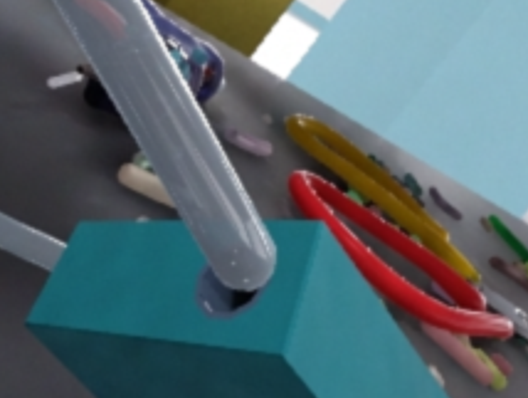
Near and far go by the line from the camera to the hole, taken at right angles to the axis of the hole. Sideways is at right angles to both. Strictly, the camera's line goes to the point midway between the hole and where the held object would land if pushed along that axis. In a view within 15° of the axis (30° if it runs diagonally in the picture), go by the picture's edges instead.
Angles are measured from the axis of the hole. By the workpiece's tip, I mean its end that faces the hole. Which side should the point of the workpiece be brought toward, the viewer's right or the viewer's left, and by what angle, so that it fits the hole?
The viewer's right, 7°
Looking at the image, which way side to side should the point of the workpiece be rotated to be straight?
Right
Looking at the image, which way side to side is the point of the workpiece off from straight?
Left
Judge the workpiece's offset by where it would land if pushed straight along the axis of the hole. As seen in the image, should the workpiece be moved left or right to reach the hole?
Left
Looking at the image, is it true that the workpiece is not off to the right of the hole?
No
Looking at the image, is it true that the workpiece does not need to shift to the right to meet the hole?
Yes
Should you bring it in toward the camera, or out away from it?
Out away from it
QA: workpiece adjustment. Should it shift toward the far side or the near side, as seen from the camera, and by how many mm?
Far side, 3 mm
